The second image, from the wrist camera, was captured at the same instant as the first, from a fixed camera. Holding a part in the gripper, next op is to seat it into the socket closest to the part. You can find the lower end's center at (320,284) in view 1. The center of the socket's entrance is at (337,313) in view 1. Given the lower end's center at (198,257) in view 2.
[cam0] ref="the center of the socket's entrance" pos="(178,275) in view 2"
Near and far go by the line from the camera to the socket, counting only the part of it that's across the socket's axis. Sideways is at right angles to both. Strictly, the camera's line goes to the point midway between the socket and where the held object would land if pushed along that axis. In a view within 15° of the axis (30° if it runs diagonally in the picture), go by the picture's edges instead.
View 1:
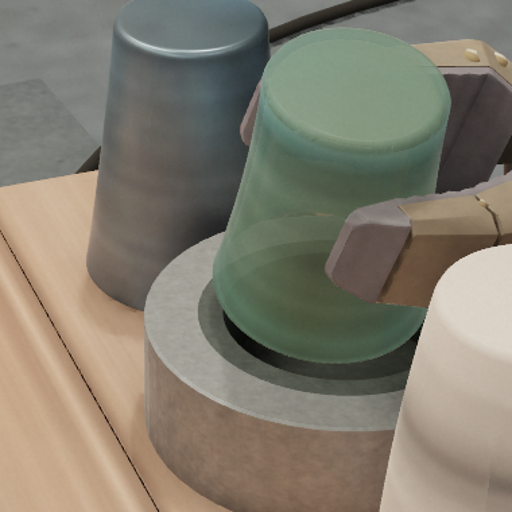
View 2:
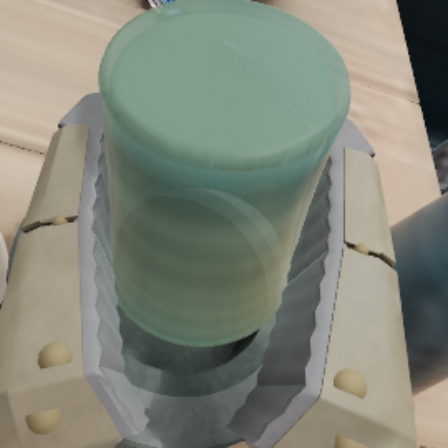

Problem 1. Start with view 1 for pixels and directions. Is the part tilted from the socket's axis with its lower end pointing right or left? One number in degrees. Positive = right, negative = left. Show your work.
Lower end at (320,284)
50 mm back along its center line: (341,170)
If it were straight, that would be at (326,148)
The difference has a component of 16.4 px right
At about 3.27 px/mm, that's 16.4 / 3.27 = 5.0 mm
Its tail end leans asin(5.0 / 50) = 6° that way, so its lower end points left
=> -6

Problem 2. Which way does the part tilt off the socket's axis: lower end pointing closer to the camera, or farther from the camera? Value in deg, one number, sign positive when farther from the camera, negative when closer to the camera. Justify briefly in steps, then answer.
If it were straight, the part would be seen about 57° from end-on
It's seen about 45° from end-on
Its tail end leans 57 - 45 = 12° closer to the camera, so its lower end points farther from the camera
=> 12
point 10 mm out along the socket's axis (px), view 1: (339,287)
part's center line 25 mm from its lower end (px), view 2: (203,219)
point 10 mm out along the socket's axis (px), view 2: (186,264)
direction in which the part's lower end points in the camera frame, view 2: [-0.04, 0.53, 0.85]
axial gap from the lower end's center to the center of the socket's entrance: 9.5 mm
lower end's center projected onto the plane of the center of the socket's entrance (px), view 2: (190,268)
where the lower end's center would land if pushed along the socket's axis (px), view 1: (319,309)
